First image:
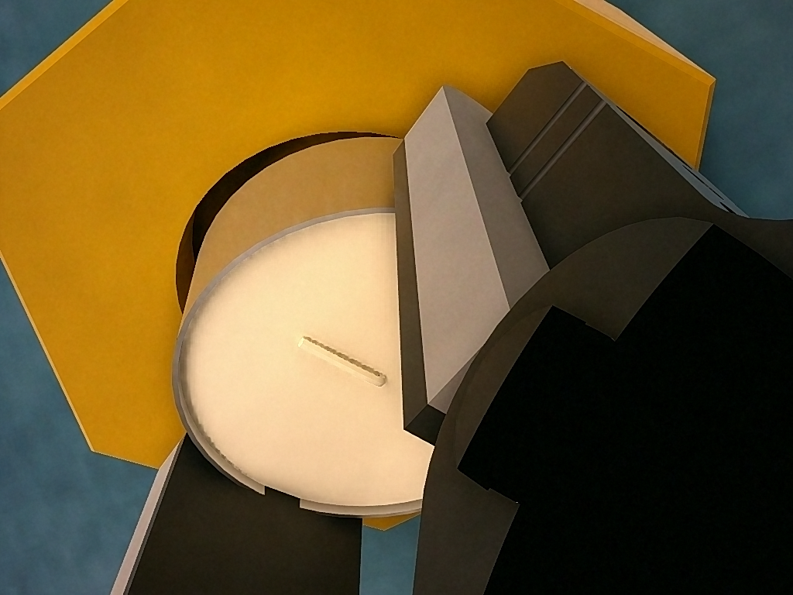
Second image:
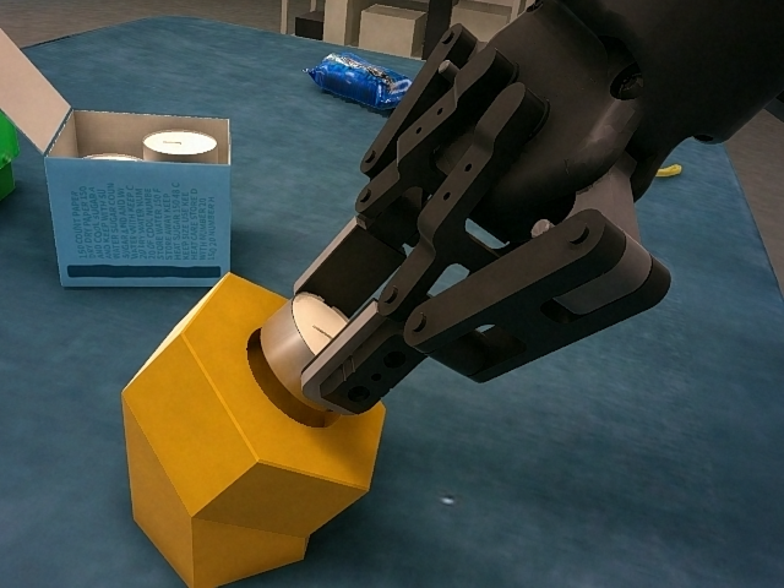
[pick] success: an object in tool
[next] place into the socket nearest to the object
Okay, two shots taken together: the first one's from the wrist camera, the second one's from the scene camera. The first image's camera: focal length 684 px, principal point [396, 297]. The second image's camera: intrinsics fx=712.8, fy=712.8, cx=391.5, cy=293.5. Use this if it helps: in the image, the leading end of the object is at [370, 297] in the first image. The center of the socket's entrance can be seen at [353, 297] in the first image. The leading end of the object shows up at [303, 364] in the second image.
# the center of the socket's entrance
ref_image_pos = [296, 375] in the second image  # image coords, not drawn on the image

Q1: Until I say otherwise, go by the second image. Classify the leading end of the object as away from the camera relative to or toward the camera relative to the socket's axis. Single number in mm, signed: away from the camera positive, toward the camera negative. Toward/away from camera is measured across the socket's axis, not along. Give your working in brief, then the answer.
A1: The second image: leading end at [303, 364], socket at [296, 375]
The first image: leading end at [370, 297], socket at [353, 297]
Let g be the gap along the axis, d the offset away from the second image's camera, and s the offset downward in the second image
s ≈ -1.3 mm
In the second image it looks 4.0 mm out along the axis: 0.84 g + 0.54 d = 4.0
In the first image it looks 1.9 mm across the axis (right is positive): 0.92 d + 0.4 s = 1.9
Solving: g = 3.1 mm, d = 2.6 mm
Final answer: 2.6
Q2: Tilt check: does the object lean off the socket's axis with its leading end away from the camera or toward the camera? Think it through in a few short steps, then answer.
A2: If it were straight, the object would be seen about 58° from end-on
It's seen about 62° from end-on
Its tail end leans 62 - 58 = 4° away from the camera, so its leading end points toward the camera
Final answer: Toward
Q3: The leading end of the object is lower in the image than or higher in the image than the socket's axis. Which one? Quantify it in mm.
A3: Higher, 1.3 mm
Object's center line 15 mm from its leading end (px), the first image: [381, 388]
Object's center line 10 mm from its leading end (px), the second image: [323, 346]
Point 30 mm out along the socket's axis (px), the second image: [357, 321]
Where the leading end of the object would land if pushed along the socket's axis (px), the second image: [297, 369]
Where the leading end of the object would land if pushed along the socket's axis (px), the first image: [370, 282]
